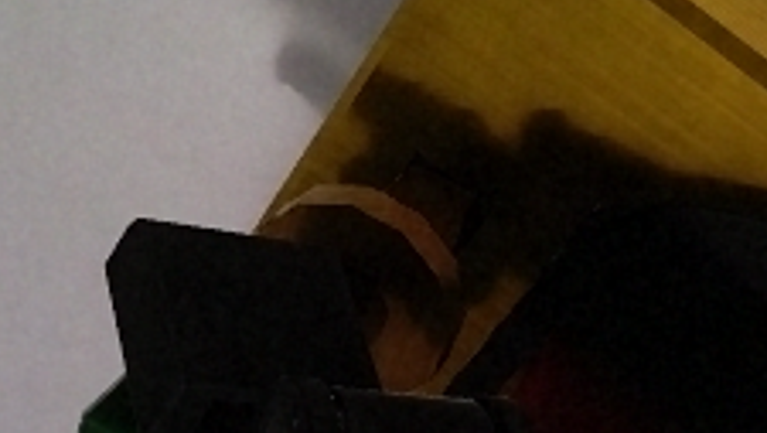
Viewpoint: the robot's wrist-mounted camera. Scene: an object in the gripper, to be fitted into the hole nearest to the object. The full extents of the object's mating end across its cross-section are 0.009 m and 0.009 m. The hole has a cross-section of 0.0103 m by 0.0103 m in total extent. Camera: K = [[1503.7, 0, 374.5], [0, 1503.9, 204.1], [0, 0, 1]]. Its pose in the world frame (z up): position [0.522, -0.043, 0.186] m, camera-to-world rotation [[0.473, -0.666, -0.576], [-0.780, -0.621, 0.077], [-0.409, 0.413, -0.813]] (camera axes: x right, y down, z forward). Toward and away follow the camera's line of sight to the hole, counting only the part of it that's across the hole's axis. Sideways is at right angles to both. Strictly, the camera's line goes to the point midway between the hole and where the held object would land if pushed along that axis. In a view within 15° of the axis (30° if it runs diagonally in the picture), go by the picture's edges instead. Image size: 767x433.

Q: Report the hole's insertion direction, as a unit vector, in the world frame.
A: [0.00, 0.00, -1.00]

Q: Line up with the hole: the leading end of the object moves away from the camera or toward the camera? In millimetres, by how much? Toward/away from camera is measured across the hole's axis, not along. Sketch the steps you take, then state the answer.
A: Leading end at [438, 201], hole at [431, 212]
Gap along the axis ≈ 1.8 mm
Pushed straight in, it lands at [443, 195]
Its miss has a component of 21.2 px toward the camera
Scale that way ≈ 6.67 px/mm
Offset = 21.2 / 6.67 = 3.2 mm
Final answer: away, 3.2 mm

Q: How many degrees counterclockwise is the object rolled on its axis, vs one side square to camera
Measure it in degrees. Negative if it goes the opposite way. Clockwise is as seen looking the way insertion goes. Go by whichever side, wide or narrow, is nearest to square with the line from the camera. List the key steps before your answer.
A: Across its leading end, its midline runs from [409, 186] to [466, 216]
Square to the camera, that would run from [414, 179] to [462, 223]
So it's rolled about 17° counterclockwise
Final answer: 17

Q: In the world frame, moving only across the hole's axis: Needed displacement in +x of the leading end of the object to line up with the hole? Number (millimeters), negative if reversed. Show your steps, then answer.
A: Move right ≈ 0.3 mm, along [-0.08, -1.00, 0.00]
Move away from the camera ≈ 3.2 mm, along [-1.00, 0.08, 0.00]
x: 0.3 × -0.08 + 3.2 × -1.0 = -3.2 mm
Final answer: -3.2

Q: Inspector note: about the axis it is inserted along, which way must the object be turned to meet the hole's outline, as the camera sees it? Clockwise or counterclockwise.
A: clockwise

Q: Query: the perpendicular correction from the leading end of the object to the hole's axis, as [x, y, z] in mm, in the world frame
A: [-3.2, 0.0, 0.0]

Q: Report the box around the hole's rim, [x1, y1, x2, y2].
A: [377, 157, 486, 266]

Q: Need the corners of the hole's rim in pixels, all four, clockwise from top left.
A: [418, 157], [486, 211], [443, 266], [377, 214]

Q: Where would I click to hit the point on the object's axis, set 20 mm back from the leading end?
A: [370, 275]
